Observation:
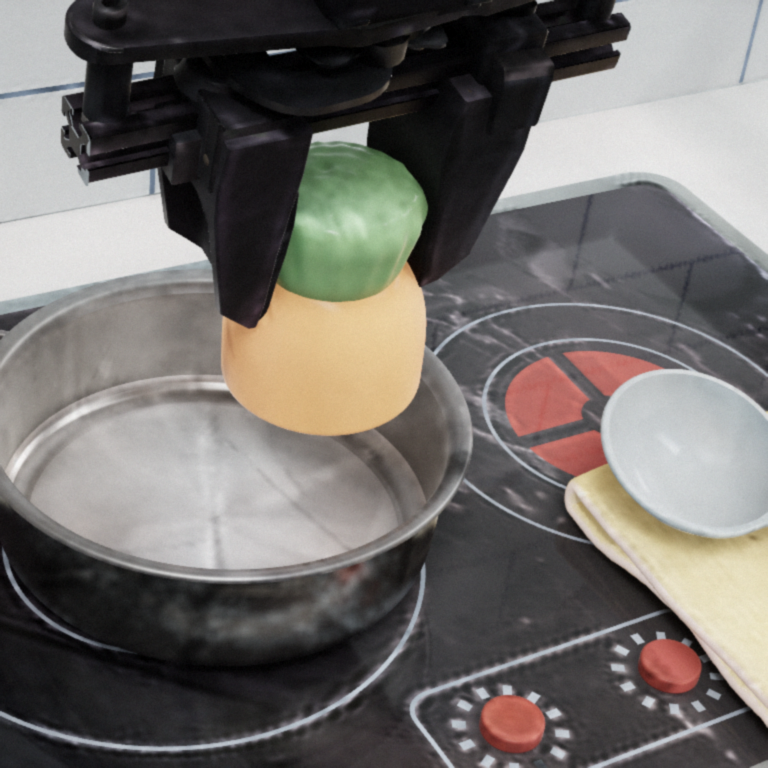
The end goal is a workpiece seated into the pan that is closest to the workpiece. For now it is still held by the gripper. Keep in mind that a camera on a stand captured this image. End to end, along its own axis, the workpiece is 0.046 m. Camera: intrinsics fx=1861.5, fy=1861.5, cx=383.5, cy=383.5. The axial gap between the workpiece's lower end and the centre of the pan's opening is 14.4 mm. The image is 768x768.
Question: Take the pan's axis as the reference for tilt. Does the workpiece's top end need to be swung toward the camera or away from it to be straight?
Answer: The top end needs to be swung away from the camera.
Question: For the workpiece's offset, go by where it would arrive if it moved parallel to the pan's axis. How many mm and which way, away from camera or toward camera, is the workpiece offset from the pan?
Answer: 3.3 mm toward the camera.
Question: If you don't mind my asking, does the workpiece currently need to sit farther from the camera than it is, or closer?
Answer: farther
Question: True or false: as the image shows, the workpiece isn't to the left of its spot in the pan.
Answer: True
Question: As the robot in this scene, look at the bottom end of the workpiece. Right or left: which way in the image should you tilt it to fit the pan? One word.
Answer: left
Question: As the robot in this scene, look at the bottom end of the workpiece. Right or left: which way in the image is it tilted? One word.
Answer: right
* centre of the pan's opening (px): (223, 412)
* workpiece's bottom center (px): (320, 372)
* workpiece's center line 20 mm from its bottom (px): (327, 286)
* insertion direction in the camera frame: [-0.12, 0.80, 0.59]
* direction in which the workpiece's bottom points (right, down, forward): [-0.08, 0.77, 0.63]
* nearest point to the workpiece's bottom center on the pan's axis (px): (228, 352)
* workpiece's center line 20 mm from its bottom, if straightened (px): (331, 284)
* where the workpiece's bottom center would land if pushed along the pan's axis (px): (313, 432)
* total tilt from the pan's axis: 3°
